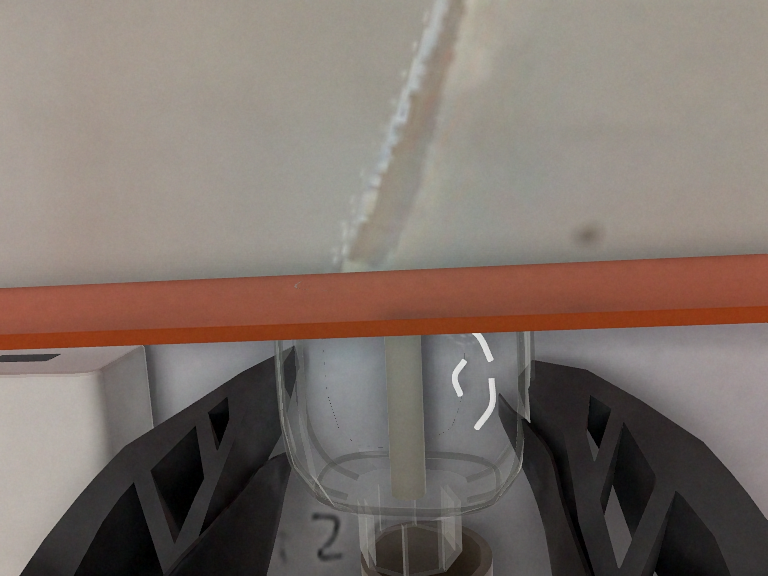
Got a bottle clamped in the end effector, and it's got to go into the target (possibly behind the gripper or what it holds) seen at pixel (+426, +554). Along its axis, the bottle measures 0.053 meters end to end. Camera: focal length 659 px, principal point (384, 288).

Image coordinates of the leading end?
(410, 549)
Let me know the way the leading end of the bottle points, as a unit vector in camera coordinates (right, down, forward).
[0.04, 0.99, 0.16]
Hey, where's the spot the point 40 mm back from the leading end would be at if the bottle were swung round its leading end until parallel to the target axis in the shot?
(401, 349)
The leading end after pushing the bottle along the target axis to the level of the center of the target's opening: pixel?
(410, 550)
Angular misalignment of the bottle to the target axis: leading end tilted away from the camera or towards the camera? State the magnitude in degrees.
Towards, 1°
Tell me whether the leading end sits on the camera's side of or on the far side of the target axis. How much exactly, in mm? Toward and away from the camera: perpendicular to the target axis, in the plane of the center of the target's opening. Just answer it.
Far side, 1.6 mm
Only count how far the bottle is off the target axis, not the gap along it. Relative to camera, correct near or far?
Near
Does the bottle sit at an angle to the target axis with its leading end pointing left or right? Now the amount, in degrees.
0°
